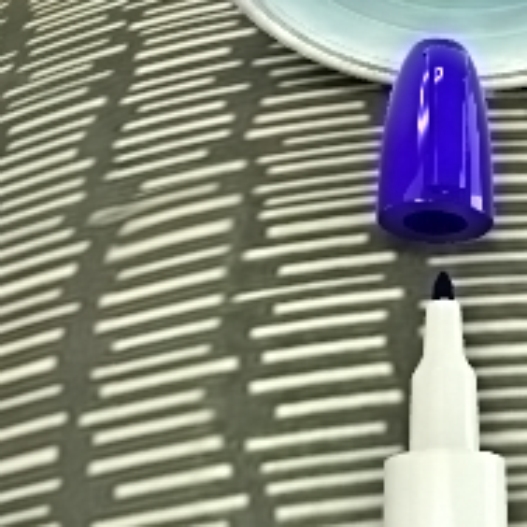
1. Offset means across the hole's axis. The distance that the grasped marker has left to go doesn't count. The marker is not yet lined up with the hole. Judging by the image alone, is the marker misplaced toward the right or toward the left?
Toward the right

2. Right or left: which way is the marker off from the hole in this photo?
It's off to the right.

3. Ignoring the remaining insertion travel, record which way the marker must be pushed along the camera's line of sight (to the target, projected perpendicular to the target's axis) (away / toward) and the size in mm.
Away, 3.1 mm

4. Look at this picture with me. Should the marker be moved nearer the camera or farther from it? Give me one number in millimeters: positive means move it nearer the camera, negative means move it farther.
-3.1 mm

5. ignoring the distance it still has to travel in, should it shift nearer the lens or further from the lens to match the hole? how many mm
further from the lens, 3.1 mm

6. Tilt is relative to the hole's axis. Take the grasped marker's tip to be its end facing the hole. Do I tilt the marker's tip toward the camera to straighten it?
Yes.
